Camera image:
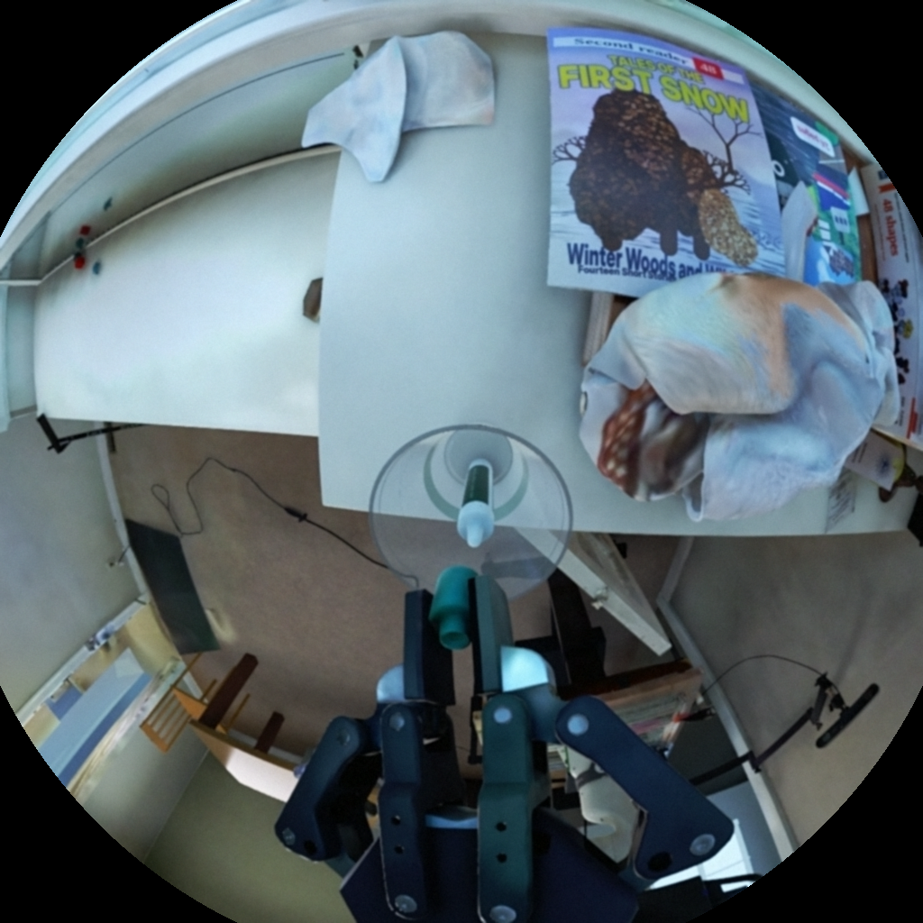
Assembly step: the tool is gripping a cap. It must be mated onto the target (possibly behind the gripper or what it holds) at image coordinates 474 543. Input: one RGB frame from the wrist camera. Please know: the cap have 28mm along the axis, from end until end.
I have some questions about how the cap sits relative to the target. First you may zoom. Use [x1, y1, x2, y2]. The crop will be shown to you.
[370, 500, 530, 660]
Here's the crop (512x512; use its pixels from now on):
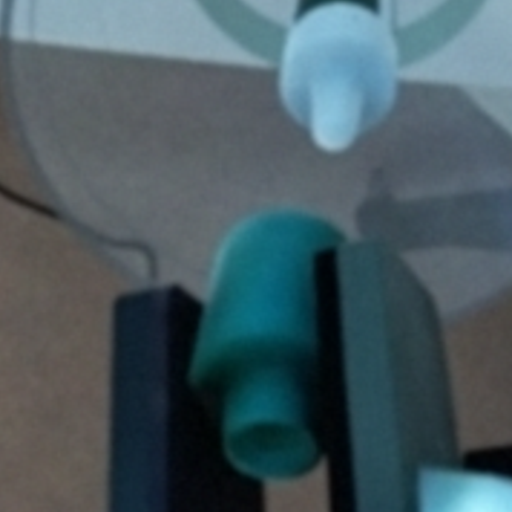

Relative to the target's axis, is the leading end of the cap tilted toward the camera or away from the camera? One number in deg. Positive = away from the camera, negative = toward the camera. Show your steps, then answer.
If it were straight, the cap would be seen about 38° from end-on
It's seen about 42° from end-on
Its rear end leans 42 - 38 = 4° away from the camera, so its leading end points toward the camera
Answer: -4

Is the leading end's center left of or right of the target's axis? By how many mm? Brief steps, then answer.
Leading end at (291, 268), target at (333, 137)
Gap along the axis ≈ 33.2 mm
Pushed straight on, it lands at (310, 125)
Its miss has a component of 24.2 px left
Scale that way ≈ 7.08 px/mm
Offset = 24.2 / 7.08 = 3.4 mm
Answer: left, 3.4 mm

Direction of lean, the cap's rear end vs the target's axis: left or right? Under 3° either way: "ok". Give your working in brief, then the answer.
Leading end at (291, 268)
20 mm back along its center line: (278, 394)
If it were straight, that would be at (274, 385)
The difference has a component of 5.1 px right
At about 9.89 px/mm, that's 5.1 / 9.89 = 0.5 mm
Its rear end leans asin(0.5 / 20) = 1° that way, so its leading end points left
Answer: ok

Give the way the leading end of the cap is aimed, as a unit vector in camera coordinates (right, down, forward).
[0.06, -0.37, 0.93]

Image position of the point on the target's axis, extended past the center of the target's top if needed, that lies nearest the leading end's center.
(319, 281)
